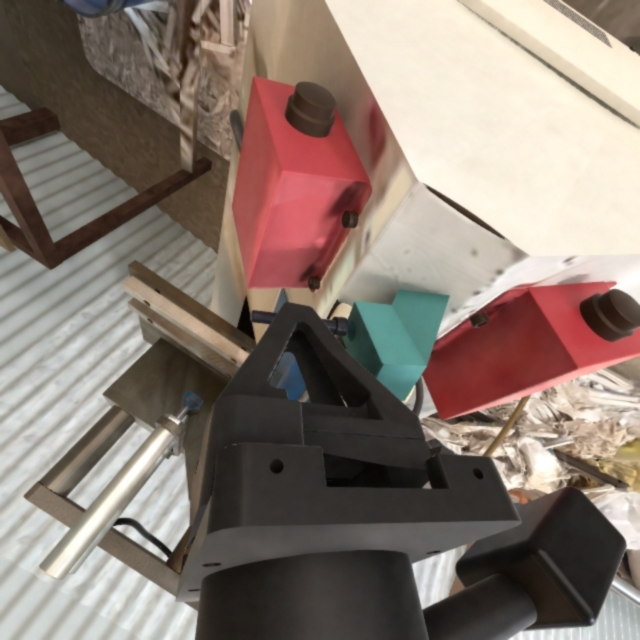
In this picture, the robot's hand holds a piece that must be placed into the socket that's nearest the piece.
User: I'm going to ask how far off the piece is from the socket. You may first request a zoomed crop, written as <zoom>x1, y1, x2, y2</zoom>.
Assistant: <zoom>290, 290, 390, 390</zoom>
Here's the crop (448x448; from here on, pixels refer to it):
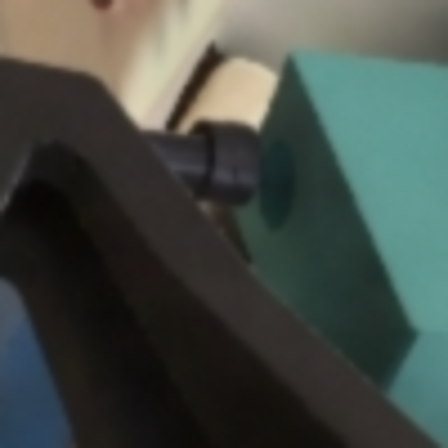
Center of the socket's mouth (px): [276, 185]
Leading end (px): [244, 166]
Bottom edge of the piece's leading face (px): [239, 209]
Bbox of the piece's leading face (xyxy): [225, 123, 264, 209]
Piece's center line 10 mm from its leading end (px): [165, 156]
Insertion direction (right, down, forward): [0.95, 0.09, 0.30]
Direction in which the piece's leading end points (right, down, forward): [0.93, 0.12, 0.36]
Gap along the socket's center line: 4 mm
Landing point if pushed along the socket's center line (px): [274, 168]
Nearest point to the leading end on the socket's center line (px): [246, 183]
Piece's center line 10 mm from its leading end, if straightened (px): [162, 159]
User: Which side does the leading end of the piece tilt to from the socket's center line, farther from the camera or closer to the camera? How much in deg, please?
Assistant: 4° farther
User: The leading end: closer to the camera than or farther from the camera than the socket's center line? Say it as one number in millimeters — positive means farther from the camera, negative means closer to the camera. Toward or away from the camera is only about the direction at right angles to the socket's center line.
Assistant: 1
